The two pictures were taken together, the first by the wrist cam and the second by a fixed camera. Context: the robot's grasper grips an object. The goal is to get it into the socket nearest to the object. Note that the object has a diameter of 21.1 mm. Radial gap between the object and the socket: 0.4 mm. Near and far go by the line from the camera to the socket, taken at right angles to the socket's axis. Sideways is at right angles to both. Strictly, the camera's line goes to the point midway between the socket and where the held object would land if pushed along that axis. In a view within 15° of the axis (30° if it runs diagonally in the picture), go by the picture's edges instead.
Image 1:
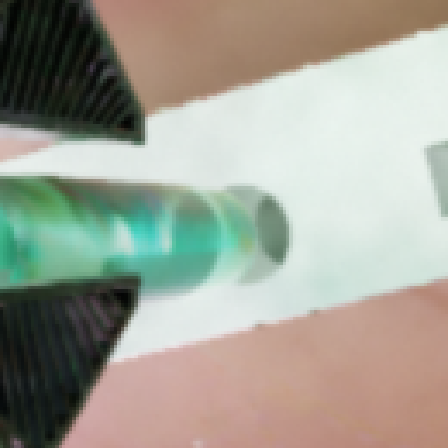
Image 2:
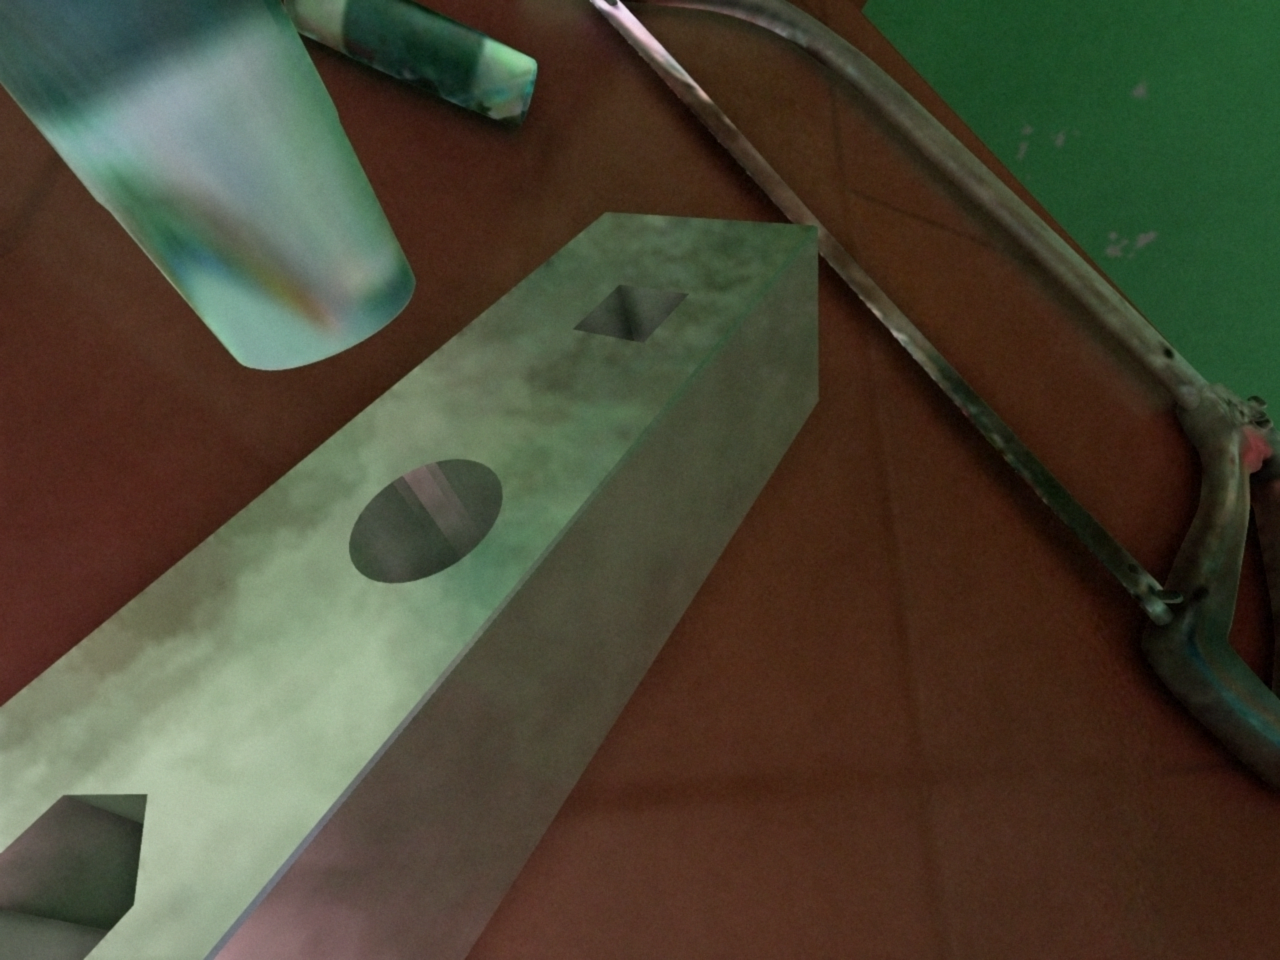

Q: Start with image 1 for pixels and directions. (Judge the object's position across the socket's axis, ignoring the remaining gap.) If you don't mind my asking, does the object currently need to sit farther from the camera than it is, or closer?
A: farther

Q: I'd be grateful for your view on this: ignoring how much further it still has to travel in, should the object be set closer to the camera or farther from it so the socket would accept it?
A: farther

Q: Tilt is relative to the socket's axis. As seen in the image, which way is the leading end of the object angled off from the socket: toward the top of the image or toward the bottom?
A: bottom

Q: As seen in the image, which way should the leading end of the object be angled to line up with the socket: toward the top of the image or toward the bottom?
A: top

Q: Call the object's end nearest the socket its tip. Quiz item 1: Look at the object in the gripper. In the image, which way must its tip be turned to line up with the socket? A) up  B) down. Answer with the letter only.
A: A
